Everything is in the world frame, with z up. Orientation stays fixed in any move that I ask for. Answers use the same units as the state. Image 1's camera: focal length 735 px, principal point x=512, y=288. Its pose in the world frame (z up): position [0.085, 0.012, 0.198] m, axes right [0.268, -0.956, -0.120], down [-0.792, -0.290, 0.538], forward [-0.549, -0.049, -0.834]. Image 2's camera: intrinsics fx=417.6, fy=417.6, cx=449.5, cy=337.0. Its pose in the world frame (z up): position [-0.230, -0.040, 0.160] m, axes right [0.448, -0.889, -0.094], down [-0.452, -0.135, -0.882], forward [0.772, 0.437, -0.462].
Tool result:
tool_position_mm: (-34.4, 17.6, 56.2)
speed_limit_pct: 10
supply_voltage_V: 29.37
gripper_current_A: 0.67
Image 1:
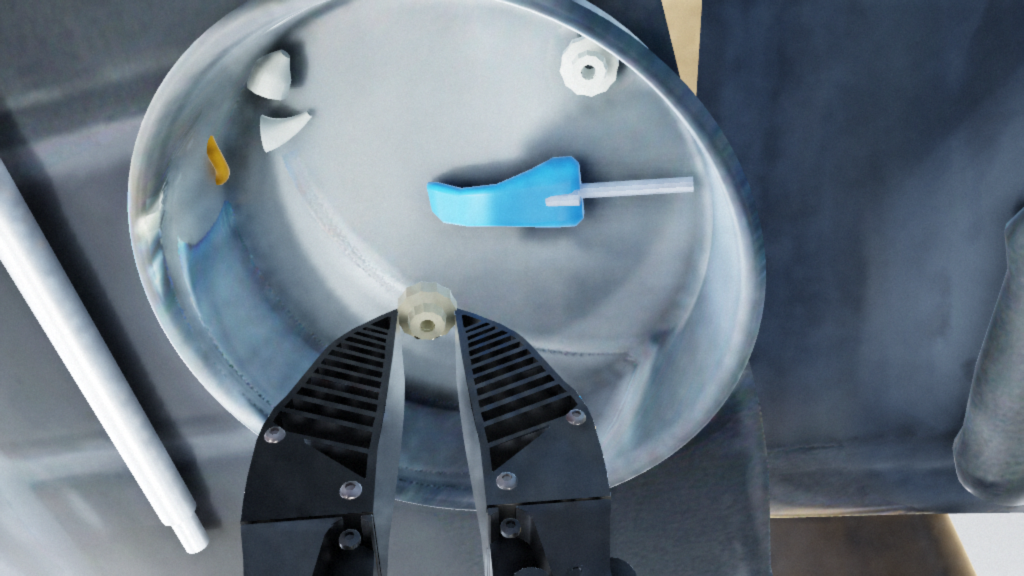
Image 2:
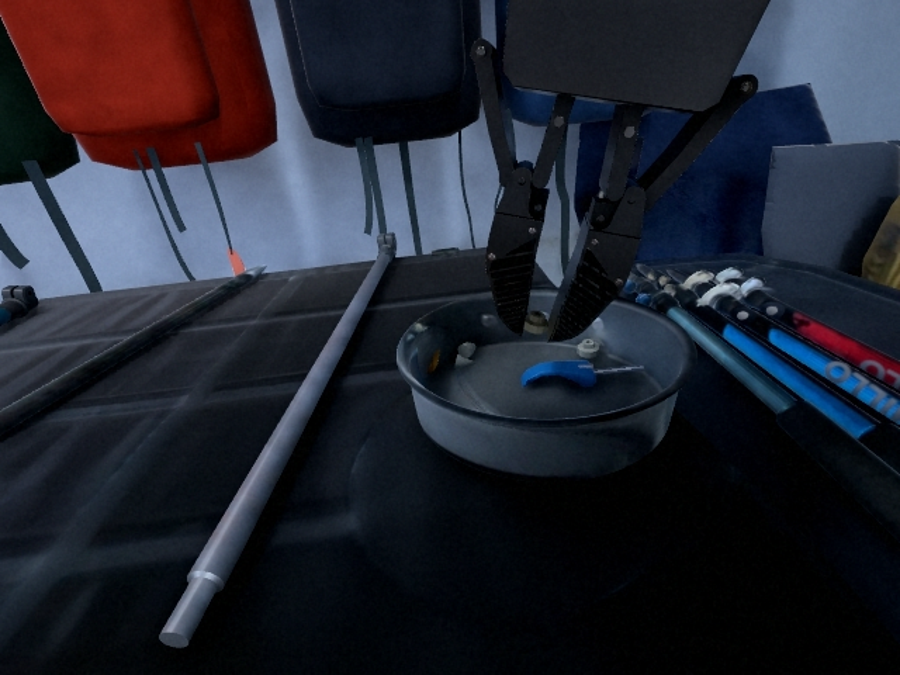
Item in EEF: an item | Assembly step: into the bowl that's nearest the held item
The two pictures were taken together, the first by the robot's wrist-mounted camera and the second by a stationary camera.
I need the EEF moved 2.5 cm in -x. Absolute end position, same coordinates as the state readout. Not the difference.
(-59.4, 17.6, 56.2)
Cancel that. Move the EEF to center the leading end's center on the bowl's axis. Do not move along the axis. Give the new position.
(-35.1, 16.4, 56.2)
